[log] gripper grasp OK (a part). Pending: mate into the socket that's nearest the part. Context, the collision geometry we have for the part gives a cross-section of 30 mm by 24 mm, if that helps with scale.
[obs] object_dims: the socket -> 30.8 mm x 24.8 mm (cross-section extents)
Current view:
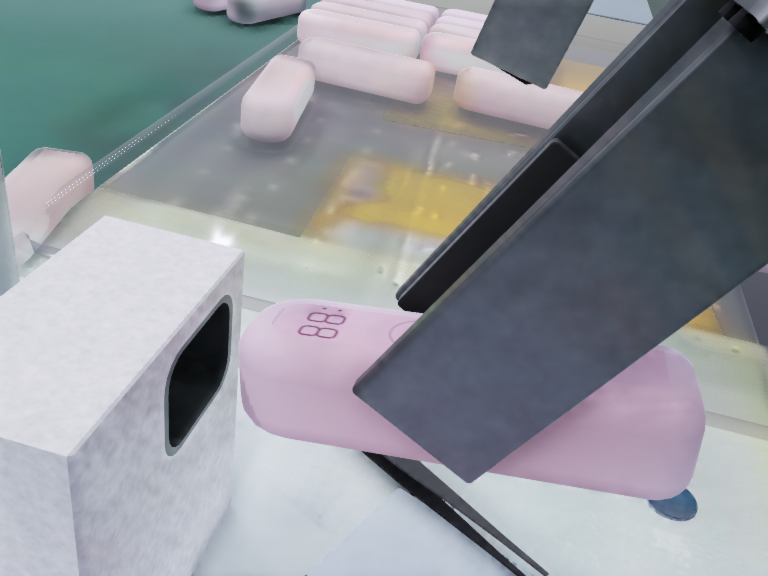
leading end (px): (246, 357)
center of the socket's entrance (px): (200, 372)
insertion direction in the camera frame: [-0.96, -0.24, 0.13]
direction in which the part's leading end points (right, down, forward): [-0.97, -0.12, 0.19]
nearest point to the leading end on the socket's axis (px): (233, 381)
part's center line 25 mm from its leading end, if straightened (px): (351, 386)
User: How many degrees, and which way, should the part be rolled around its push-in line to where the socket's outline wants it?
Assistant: 5° counterclockwise.
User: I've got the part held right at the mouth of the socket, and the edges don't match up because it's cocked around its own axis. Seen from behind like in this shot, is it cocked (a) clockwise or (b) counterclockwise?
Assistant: a
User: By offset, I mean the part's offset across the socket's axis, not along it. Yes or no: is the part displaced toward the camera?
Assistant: No
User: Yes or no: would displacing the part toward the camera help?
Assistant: Yes
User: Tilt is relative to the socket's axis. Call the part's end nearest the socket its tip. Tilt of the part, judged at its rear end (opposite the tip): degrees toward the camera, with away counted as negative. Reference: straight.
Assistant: 5°
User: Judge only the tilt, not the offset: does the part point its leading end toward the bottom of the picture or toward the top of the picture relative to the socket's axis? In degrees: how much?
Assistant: 6 deg down
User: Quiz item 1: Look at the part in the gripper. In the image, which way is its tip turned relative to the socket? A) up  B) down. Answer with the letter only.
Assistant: B
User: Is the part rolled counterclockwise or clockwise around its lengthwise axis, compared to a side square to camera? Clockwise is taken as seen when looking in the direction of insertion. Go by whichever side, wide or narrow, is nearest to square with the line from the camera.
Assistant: counterclockwise
